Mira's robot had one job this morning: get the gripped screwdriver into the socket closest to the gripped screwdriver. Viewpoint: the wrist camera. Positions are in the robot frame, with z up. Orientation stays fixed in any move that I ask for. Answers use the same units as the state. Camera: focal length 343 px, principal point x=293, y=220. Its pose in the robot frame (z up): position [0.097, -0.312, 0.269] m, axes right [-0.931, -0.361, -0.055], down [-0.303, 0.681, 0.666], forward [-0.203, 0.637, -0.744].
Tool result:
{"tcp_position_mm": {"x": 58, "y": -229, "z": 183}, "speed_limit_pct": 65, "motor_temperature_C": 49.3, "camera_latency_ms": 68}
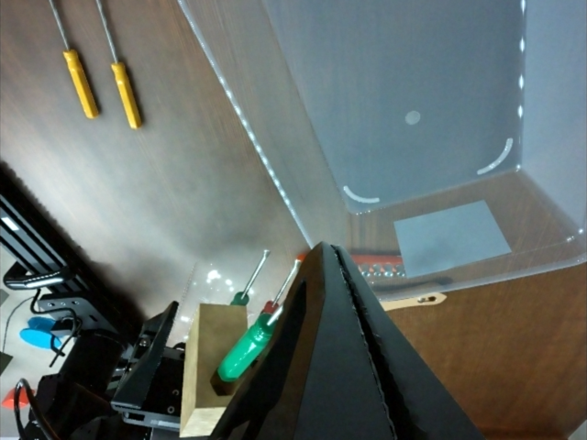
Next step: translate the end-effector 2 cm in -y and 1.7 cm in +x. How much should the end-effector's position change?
{"x": 17, "y": -20, "z": 0}
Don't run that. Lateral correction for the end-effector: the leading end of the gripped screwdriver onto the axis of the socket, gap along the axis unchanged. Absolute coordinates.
{"x": 58, "y": -229, "z": 186}
